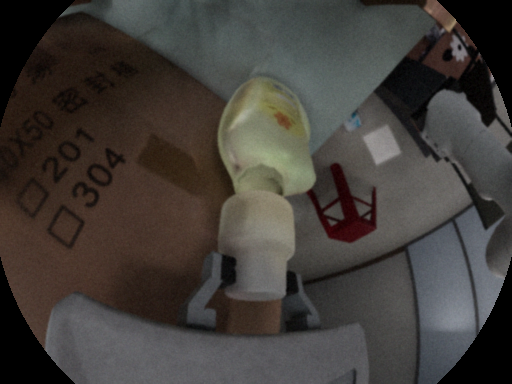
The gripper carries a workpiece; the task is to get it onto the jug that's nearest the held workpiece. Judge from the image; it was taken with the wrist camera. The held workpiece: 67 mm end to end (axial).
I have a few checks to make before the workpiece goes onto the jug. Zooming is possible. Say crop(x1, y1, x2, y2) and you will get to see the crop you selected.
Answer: crop(140, 130, 360, 350)
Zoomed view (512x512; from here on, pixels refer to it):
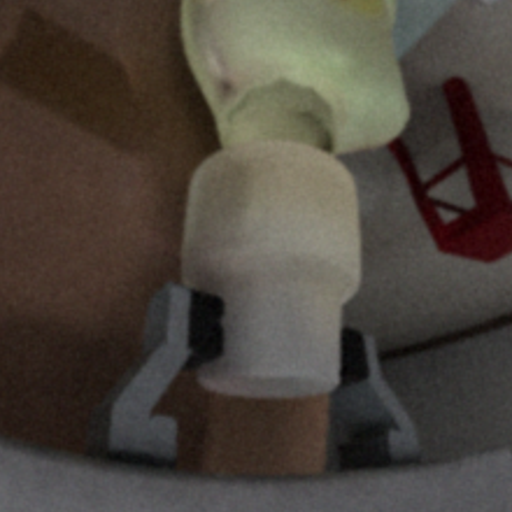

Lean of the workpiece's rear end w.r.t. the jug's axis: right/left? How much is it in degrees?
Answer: 4° right

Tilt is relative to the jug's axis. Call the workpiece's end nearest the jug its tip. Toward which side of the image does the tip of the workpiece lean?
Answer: Left

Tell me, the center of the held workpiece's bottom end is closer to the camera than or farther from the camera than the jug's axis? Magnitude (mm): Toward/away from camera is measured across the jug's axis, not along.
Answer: 19 mm closer

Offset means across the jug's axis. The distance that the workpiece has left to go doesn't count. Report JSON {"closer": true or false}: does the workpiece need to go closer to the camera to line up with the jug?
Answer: {"closer": false}

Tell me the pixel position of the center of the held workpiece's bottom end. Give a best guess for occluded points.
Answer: (272, 194)

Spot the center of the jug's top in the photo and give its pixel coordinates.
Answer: (278, 144)

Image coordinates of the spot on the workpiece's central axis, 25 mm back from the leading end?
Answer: (271, 257)

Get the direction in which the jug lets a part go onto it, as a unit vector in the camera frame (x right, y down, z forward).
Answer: [0.09, -0.77, 0.63]

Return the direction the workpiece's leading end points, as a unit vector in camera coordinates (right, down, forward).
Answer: [0.02, -0.73, 0.68]

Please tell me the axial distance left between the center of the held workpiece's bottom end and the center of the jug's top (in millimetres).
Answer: 38

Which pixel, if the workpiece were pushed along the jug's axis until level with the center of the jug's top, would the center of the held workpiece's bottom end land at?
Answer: (280, 115)
